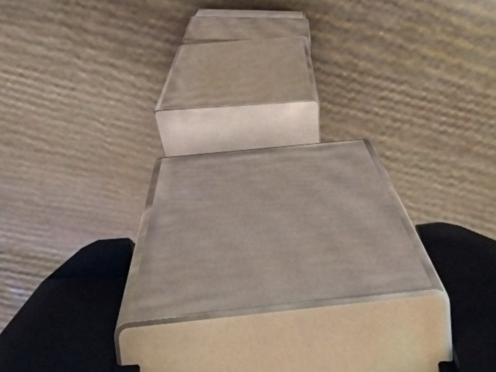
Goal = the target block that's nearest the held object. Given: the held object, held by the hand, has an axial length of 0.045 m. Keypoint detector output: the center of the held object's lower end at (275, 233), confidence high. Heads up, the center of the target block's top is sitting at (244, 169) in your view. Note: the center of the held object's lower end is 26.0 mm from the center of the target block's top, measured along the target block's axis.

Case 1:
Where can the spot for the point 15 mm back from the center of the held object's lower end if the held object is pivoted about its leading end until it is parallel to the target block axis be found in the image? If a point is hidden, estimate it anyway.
(273, 314)
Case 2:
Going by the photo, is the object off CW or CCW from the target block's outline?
It's off 2° CCW.
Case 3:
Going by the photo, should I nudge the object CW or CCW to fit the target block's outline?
Nudge it 2° CW.
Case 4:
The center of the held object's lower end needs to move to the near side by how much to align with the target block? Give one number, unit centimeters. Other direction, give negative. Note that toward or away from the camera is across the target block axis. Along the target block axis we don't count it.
-0.73
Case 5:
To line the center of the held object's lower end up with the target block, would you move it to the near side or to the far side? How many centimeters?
0.73 cm to the far side
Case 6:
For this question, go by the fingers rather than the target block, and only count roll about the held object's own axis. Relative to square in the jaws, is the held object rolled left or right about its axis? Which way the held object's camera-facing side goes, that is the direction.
Left
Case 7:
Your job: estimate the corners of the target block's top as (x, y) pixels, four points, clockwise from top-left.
(152, 110), (319, 99), (325, 220), (180, 228)
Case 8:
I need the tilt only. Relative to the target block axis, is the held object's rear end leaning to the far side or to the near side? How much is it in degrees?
8 degrees to the near side
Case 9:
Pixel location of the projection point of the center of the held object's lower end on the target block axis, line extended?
(234, 266)
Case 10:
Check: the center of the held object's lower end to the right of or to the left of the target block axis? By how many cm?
0.60 cm right
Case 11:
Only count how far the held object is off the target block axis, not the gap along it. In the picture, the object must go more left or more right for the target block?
More left
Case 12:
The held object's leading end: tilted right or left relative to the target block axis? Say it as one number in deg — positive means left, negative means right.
1
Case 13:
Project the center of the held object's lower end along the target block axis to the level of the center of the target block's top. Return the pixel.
(277, 140)
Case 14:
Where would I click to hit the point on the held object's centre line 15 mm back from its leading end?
(277, 302)
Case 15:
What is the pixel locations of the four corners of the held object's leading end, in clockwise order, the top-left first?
(154, 156), (372, 131), (380, 300), (194, 320)
